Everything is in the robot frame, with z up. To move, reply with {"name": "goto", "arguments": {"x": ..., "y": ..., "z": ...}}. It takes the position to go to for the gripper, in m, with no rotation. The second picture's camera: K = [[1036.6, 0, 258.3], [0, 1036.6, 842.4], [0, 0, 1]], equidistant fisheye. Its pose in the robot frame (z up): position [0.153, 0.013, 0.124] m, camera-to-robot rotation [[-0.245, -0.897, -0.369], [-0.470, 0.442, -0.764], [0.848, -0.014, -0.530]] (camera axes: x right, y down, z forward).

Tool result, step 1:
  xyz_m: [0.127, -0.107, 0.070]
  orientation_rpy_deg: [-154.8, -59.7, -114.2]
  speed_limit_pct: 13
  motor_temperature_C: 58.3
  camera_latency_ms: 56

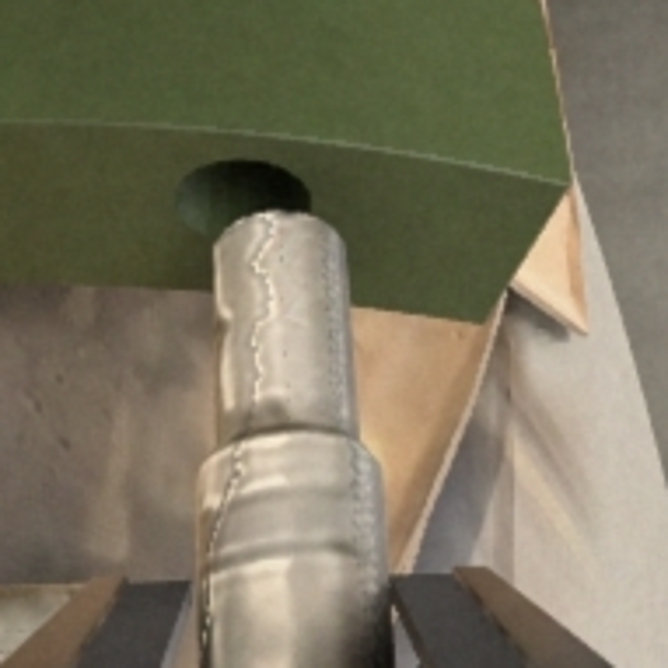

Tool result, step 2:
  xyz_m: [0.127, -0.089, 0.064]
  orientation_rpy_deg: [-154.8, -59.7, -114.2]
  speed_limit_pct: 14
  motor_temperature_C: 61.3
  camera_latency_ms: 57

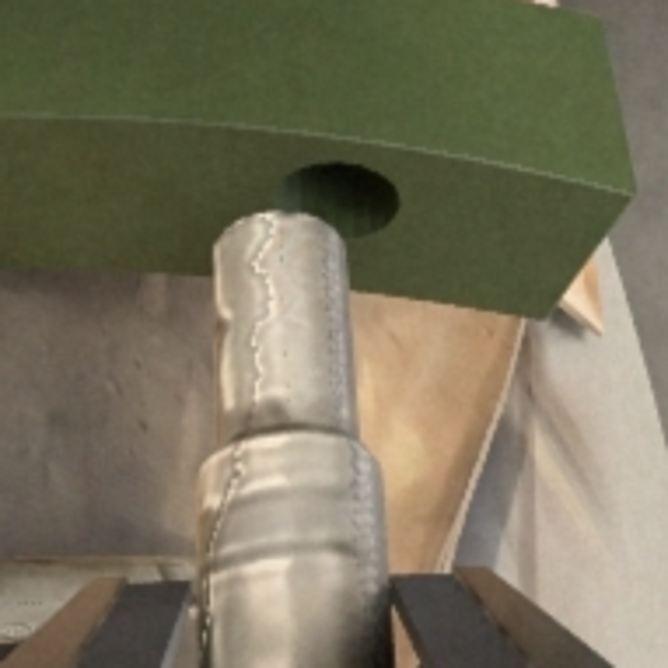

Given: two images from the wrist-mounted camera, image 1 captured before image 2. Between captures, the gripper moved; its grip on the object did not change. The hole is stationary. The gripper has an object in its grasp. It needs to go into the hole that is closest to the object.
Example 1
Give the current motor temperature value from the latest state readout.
61.3 C

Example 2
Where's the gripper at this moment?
[0.127, -0.089, 0.064]

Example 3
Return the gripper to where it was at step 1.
{"name": "goto", "arguments": {"x": 0.127, "y": -0.107, "z": 0.070}}
